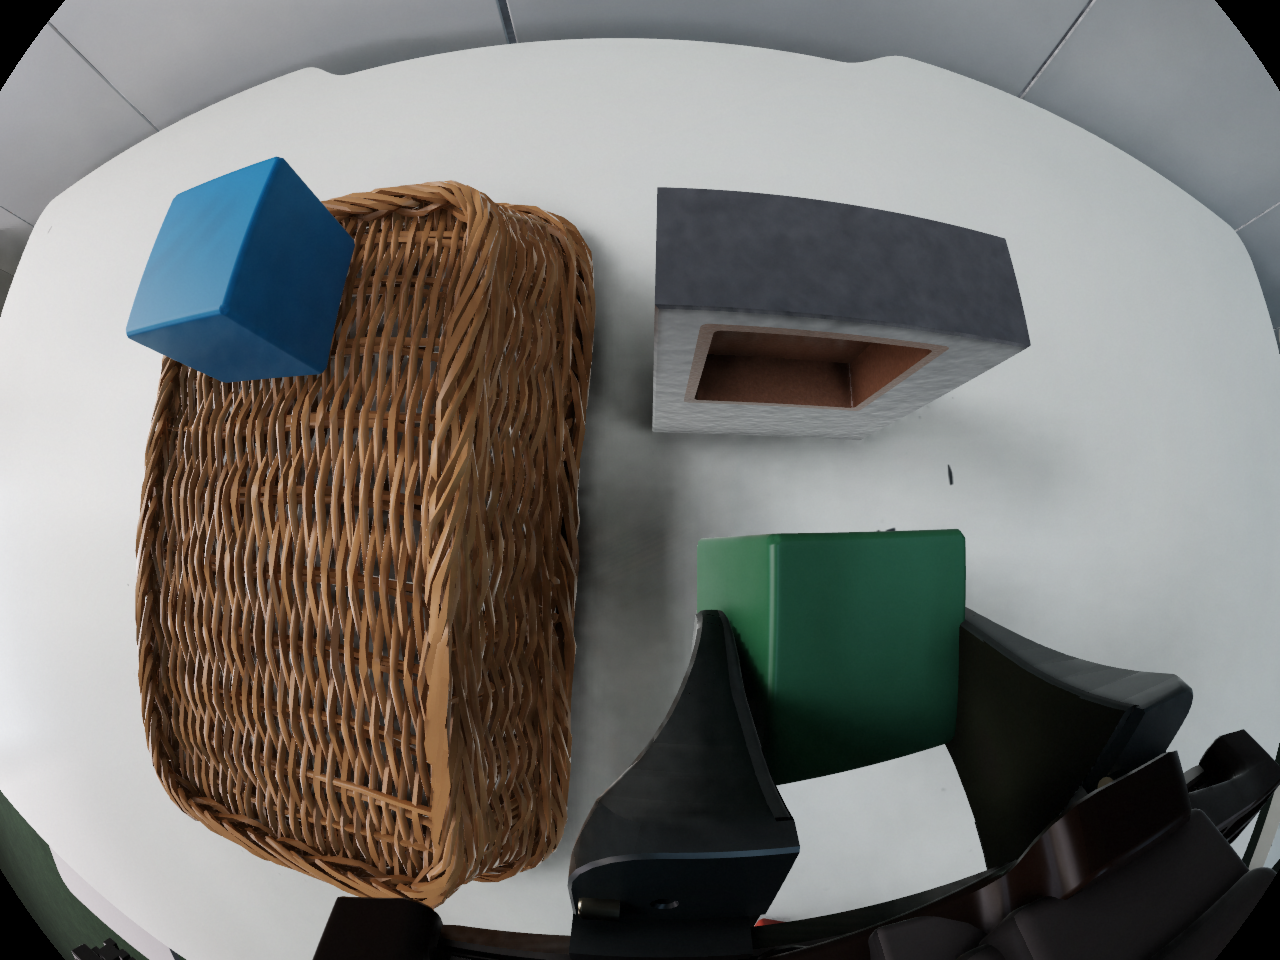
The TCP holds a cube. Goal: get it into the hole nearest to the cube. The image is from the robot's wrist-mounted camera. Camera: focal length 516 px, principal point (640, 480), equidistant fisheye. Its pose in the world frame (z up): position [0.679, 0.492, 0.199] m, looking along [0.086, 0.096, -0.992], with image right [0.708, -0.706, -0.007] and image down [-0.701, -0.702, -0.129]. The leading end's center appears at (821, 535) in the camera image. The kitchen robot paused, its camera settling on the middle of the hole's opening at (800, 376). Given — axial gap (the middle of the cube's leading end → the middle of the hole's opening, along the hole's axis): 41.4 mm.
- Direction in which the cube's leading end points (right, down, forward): [0.00, -0.99, 0.13]
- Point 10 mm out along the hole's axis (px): (801, 413)
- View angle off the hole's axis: 71.2°
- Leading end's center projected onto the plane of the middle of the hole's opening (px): (817, 369)
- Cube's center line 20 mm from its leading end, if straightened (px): (819, 618)
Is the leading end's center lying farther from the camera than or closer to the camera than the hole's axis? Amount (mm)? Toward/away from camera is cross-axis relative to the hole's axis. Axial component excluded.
5.5 mm closer
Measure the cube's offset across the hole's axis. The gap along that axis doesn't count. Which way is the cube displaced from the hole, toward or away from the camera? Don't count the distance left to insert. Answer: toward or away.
toward
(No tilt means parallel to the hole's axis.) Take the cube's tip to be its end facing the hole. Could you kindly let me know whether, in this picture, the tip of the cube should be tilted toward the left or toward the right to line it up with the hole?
The tip should be tilted toward the right.
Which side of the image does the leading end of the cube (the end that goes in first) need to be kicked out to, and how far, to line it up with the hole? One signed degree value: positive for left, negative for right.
-1.6°
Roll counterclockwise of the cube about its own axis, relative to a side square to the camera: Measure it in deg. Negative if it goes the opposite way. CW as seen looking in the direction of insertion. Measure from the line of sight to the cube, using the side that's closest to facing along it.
-29.6
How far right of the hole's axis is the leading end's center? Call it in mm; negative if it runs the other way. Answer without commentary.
4.6
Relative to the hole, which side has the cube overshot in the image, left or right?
Right
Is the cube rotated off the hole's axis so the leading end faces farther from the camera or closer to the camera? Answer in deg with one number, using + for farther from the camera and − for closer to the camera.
-0.6
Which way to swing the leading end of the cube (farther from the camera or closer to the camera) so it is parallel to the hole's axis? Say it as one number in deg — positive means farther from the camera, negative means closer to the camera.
0.6
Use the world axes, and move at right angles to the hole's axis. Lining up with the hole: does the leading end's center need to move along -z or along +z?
-z
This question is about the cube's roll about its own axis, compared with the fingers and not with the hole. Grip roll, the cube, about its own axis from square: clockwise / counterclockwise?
Clockwise
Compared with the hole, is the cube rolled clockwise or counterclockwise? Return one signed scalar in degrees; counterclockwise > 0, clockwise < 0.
-10.5
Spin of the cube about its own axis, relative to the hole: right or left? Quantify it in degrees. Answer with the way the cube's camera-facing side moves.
10.5° right
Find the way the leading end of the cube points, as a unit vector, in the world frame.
[0.71, 0.71, 0.00]
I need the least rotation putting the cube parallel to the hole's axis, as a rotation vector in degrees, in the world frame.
[0, 0, -2]
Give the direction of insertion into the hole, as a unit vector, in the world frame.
[0.73, 0.69, 0.00]
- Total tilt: 1.7°
